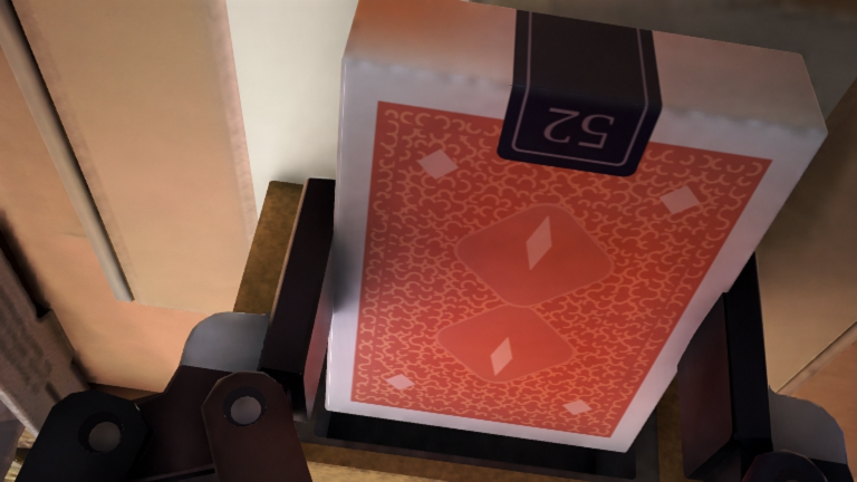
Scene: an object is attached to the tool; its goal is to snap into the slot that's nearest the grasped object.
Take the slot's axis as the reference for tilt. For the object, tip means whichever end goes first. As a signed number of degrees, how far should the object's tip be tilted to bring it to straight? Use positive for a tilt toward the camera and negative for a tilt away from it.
-8°
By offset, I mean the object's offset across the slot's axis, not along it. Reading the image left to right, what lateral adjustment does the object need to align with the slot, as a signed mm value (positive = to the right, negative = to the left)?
+1.0 mm
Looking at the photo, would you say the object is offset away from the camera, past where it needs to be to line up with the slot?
Yes
